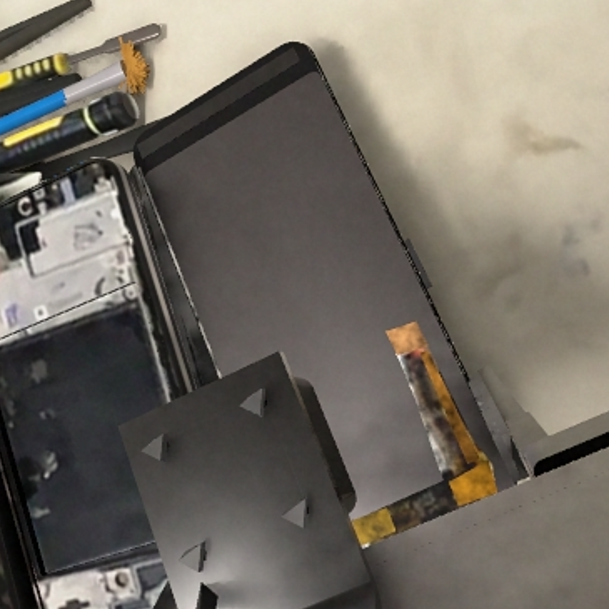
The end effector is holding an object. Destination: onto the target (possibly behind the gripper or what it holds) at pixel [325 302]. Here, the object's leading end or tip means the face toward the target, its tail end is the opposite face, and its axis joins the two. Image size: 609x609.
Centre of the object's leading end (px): (304, 300)
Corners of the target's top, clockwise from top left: (159, 163), (325, 62), (519, 466), (324, 545)
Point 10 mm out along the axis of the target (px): (315, 301)
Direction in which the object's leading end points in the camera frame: [0.29, 0.09, 0.95]
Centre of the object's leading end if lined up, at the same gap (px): (314, 301)
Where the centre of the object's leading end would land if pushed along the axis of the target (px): (315, 301)

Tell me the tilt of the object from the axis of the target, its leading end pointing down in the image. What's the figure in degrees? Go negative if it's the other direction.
4

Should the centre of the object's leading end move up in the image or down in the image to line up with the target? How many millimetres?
0 mm

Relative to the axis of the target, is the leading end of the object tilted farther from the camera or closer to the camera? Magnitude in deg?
2° closer

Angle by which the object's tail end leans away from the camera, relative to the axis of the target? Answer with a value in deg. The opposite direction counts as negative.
2

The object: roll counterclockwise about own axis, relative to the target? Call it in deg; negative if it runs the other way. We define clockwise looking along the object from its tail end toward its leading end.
0

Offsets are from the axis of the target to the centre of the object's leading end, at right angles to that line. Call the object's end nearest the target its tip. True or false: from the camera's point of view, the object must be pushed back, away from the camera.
False

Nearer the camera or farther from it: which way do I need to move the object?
Nearer the camera.
